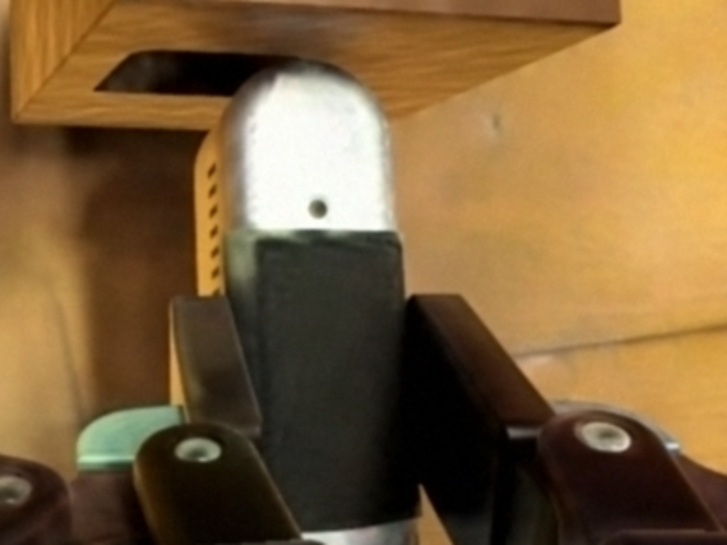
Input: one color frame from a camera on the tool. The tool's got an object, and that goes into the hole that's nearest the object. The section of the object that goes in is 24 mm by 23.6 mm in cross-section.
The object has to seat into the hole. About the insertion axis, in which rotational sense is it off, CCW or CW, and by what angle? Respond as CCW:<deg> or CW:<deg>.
CCW:8
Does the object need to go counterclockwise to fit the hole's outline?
No
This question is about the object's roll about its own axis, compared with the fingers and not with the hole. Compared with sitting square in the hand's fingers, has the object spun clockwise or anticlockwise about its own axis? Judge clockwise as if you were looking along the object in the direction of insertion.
Clockwise
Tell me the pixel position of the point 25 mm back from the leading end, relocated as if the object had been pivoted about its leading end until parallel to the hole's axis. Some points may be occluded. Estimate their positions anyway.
[291, 255]
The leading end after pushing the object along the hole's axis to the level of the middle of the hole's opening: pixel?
[285, 67]
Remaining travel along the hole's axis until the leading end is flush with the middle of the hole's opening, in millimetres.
2.1 mm
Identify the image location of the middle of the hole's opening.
[195, 75]
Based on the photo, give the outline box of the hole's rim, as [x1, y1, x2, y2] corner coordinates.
[89, 48, 314, 98]
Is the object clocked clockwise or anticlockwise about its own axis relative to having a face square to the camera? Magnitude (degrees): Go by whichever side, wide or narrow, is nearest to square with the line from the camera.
15° clockwise
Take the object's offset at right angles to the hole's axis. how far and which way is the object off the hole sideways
12.9 mm right
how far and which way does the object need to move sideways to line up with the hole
12.9 mm left
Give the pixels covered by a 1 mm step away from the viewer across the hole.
1.6
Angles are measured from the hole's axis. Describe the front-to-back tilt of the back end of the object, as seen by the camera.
Leaning toward the camera
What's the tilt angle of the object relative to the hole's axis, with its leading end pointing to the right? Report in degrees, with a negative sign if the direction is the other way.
-1
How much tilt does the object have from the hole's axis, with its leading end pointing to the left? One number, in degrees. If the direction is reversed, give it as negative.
1
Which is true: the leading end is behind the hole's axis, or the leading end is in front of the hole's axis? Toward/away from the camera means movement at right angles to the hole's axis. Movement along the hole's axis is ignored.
In front
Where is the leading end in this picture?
[285, 81]
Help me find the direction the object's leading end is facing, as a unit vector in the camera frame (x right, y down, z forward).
[-0.03, -0.98, 0.18]
